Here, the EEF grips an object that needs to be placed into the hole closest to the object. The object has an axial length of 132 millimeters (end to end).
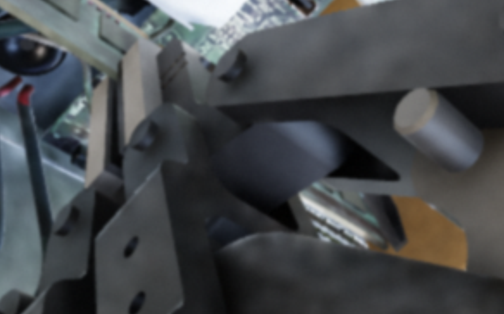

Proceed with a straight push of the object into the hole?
Not yet. Shift the object 0.004 m toward the top of the picture and 0.003 m away from the viewer. Then push it straight in.

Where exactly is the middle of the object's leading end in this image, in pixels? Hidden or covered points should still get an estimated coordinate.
[370, 213]

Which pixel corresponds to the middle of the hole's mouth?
[378, 202]

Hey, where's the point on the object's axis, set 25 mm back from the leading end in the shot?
[305, 170]

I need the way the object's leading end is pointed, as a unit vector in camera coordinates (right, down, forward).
[0.65, 0.49, 0.57]

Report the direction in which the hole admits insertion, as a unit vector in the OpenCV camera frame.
[0.64, 0.48, 0.60]

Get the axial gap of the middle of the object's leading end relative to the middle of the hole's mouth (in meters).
0.003

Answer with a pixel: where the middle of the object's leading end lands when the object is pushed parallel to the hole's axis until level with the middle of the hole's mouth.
[376, 217]
